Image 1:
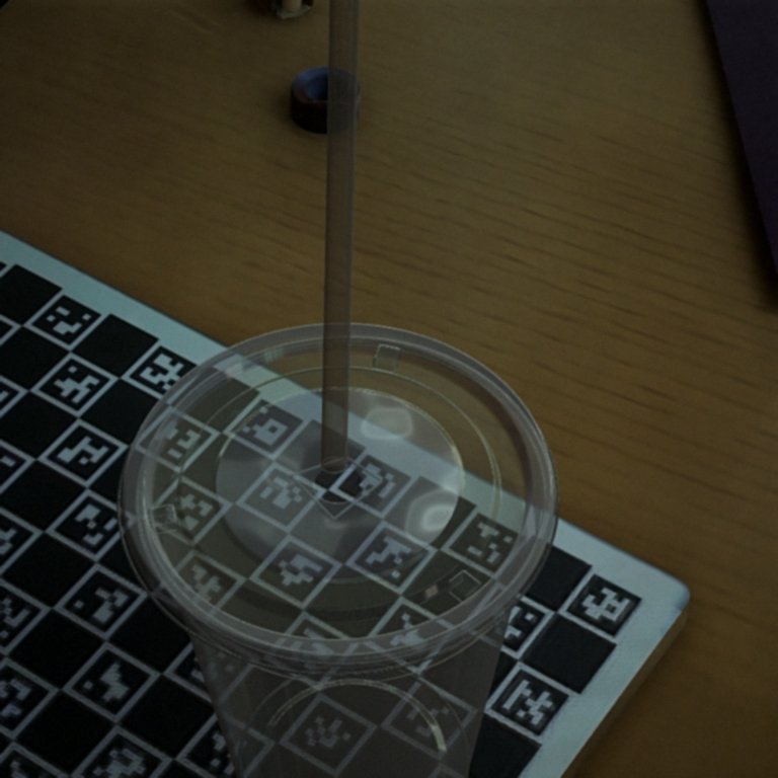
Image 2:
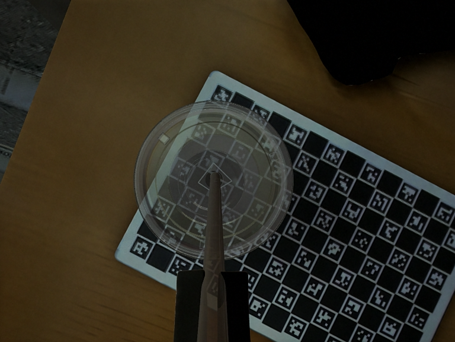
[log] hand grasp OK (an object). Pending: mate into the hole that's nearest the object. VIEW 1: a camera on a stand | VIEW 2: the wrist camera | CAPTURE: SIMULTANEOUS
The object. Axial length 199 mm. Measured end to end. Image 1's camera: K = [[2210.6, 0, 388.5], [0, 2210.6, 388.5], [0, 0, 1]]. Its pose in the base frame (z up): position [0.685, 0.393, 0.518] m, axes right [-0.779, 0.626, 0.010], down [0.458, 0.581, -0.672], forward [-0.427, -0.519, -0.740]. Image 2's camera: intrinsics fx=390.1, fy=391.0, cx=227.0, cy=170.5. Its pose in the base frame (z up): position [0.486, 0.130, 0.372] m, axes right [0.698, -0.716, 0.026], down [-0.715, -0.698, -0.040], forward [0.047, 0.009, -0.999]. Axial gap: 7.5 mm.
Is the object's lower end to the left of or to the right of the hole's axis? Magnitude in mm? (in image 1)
0.2 mm right

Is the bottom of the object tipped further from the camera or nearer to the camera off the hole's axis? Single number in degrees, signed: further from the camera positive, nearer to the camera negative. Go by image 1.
-12

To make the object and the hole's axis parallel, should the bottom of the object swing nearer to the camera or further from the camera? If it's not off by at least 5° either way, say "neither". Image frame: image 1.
further

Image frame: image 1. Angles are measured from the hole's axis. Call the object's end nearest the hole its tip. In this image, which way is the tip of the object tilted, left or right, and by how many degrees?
Left, 2 degrees

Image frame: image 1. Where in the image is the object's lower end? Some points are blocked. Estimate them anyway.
(333, 465)

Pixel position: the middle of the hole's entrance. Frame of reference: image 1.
(333, 485)

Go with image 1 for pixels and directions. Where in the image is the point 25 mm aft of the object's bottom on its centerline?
(335, 376)

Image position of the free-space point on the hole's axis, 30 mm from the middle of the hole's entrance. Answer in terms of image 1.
(332, 397)

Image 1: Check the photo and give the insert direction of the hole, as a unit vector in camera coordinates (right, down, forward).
[-0.01, 0.67, 0.74]

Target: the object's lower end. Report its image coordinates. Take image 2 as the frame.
(215, 176)

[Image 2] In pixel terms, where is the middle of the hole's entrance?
(215, 177)

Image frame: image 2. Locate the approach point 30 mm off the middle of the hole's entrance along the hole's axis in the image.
(215, 176)

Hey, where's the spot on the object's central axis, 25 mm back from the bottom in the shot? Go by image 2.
(215, 185)

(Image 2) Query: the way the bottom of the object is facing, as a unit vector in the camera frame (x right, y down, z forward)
[-0.03, -0.17, 0.99]

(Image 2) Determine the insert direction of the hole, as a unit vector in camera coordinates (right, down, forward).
[-0.03, 0.04, 1.00]

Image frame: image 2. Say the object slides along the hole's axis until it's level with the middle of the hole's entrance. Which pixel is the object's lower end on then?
(215, 177)

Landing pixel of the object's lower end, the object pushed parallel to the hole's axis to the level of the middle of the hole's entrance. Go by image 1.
(334, 487)

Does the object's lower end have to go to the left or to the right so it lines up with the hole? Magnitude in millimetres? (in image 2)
0.3 mm right
